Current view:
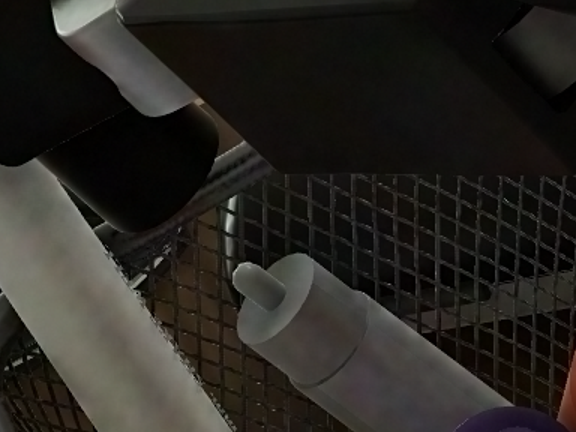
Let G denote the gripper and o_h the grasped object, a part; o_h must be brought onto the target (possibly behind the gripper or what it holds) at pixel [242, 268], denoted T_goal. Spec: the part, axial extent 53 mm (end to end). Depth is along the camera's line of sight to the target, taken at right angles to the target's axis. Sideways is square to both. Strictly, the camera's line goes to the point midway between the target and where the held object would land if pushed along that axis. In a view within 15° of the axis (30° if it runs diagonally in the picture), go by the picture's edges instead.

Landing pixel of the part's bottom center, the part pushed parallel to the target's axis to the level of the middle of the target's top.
[242, 298]
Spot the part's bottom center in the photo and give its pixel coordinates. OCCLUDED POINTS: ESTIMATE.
[163, 172]
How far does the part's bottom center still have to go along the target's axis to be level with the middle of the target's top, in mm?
23.5 mm
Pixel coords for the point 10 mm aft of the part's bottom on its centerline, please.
[111, 127]
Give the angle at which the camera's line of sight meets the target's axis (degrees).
53°
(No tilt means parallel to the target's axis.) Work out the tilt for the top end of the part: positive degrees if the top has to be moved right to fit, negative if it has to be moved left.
+14°
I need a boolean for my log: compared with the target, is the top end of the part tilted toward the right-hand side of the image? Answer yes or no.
no
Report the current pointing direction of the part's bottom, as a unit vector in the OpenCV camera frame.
[0.60, 0.56, 0.58]
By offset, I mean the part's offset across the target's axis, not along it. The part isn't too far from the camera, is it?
No, it isn't.
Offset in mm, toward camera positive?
5.6 mm
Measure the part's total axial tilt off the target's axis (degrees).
14°
